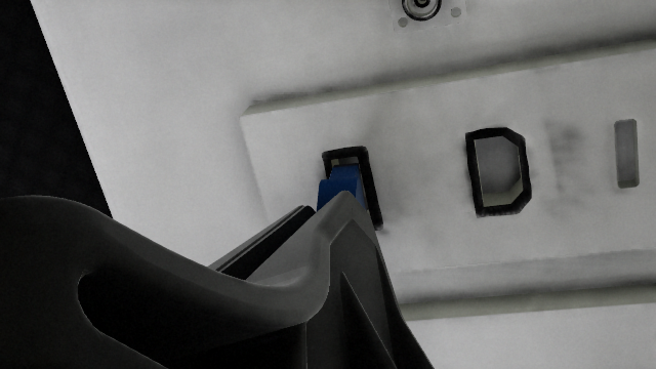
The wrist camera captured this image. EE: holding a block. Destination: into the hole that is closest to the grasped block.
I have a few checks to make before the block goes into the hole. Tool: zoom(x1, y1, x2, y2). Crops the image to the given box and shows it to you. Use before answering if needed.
zoom(310, 120, 450, 260)
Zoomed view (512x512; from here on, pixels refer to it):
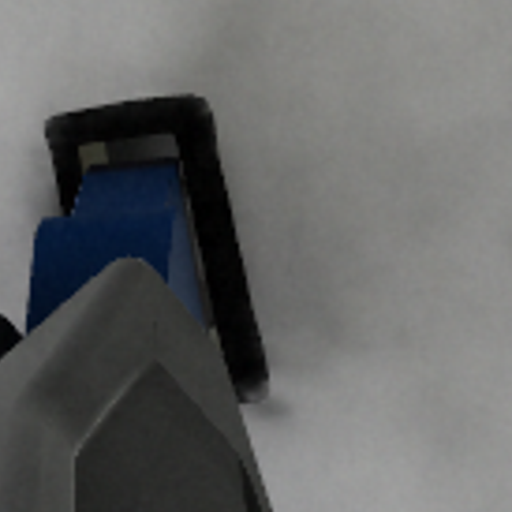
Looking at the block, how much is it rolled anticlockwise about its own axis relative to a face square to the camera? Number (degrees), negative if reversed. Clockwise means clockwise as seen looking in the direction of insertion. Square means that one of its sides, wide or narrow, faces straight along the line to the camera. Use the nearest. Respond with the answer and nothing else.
23
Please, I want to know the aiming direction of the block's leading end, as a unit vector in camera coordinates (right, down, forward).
[0.16, -0.47, 0.87]
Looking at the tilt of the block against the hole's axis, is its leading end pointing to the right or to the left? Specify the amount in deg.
2 degrees left
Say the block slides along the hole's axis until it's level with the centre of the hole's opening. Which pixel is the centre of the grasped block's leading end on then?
[158, 262]
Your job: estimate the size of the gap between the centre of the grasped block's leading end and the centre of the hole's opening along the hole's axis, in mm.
2.2
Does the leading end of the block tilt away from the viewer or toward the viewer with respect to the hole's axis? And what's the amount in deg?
3 degrees toward
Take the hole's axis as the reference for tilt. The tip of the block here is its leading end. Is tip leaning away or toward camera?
toward
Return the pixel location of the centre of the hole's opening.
[152, 263]
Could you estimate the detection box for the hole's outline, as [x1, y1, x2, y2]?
[73, 131, 228, 389]
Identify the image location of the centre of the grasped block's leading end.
[154, 275]
